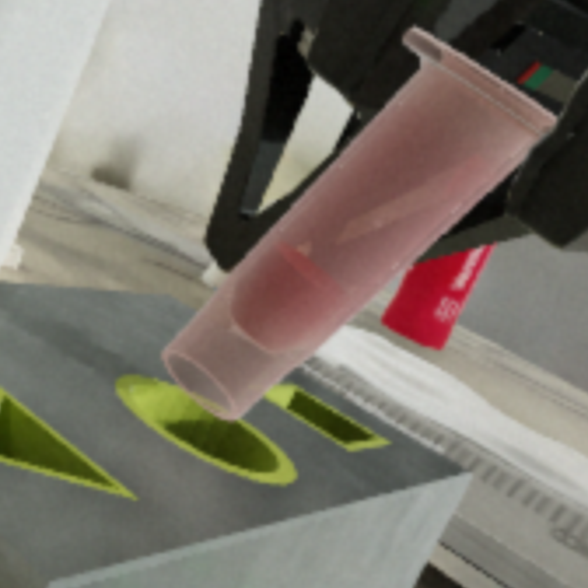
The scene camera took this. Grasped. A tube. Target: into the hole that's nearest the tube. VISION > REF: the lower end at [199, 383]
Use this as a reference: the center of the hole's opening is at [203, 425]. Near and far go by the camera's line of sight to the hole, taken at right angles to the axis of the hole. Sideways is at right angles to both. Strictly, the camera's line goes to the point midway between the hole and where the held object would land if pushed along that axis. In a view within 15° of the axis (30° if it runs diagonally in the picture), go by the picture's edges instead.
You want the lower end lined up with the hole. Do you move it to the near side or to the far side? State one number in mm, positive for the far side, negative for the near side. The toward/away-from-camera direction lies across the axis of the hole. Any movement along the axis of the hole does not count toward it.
-1.0
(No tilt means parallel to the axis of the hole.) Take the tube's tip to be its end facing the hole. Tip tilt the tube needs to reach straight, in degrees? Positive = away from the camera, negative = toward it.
-5°
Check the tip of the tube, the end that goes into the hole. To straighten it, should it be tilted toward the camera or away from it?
Toward the camera
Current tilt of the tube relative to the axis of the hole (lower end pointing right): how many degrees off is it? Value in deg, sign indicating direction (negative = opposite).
-17
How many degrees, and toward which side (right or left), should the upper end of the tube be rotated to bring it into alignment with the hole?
17° to the left
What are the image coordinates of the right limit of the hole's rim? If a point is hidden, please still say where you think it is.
[279, 466]
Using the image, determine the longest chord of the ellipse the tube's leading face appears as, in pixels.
101 px
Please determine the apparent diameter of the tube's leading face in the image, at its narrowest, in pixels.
30 px
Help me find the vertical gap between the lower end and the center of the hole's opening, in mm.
2.8 mm
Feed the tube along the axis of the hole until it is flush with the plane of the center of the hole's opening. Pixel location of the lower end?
[186, 412]
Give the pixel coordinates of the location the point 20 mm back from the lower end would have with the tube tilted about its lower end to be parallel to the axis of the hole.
[300, 169]
